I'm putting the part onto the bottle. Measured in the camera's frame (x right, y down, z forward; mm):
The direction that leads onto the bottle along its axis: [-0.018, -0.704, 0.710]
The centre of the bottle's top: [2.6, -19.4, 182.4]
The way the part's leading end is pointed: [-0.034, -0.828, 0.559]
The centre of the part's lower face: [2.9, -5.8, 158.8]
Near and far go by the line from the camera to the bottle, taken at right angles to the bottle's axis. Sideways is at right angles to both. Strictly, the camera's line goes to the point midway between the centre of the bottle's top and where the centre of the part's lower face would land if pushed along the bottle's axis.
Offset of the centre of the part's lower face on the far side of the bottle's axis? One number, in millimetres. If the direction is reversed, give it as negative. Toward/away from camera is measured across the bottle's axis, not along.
-7.0

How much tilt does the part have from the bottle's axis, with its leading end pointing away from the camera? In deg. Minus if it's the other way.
-11

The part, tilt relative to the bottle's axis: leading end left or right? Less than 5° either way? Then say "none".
none
